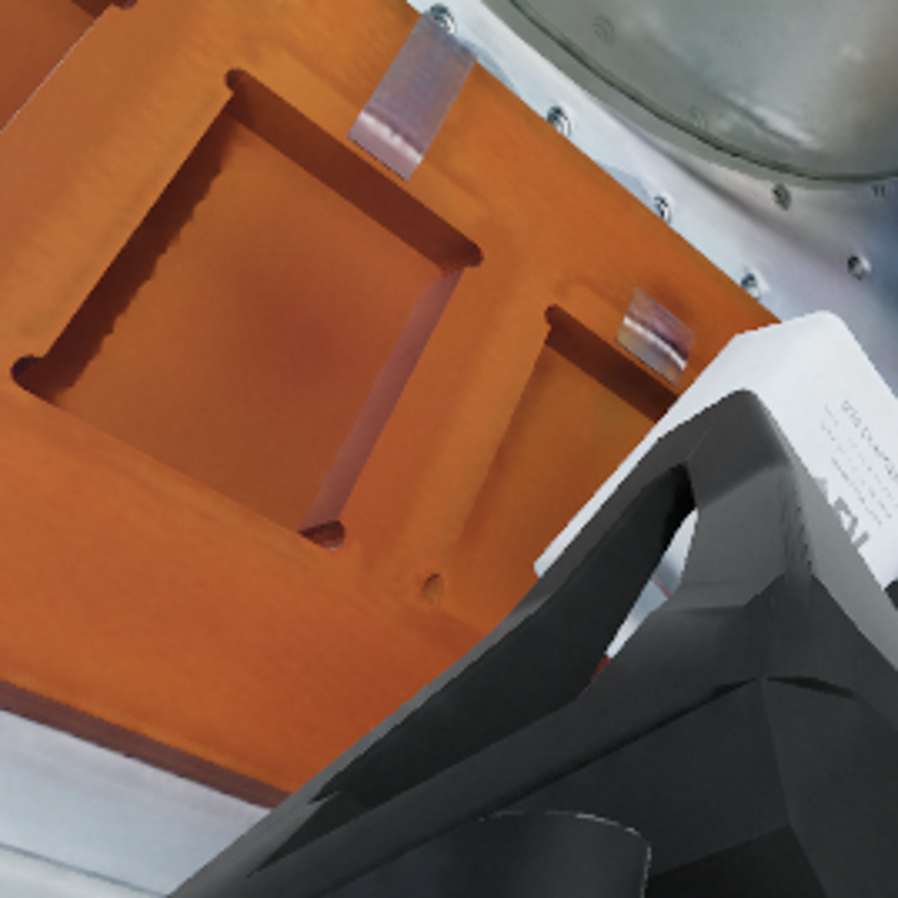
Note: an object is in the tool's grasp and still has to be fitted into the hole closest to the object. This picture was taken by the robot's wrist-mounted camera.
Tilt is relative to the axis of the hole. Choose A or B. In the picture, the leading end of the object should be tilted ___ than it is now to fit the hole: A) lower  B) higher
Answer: A
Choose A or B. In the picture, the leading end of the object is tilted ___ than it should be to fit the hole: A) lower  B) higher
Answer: B
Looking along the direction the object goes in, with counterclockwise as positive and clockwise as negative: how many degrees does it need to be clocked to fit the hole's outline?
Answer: 18°
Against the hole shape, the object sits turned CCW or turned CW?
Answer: CW
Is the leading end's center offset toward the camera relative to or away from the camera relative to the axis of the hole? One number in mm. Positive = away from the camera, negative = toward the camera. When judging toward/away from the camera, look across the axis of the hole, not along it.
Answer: 7
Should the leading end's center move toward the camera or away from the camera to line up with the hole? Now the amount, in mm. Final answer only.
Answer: toward, 7 mm
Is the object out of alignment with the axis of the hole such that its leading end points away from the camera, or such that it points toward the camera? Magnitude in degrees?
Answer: away, 5°
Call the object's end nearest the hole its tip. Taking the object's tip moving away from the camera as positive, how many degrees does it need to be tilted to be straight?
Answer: -5°
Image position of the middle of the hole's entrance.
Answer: (595, 505)
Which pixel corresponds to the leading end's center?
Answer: (708, 527)
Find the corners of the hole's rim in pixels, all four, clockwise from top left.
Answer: (550, 298), (731, 434), (642, 718), (416, 599)
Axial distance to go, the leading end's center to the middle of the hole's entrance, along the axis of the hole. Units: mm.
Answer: 15 mm
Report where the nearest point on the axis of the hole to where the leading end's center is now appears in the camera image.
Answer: (662, 489)
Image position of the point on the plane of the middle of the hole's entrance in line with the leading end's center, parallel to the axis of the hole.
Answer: (640, 541)
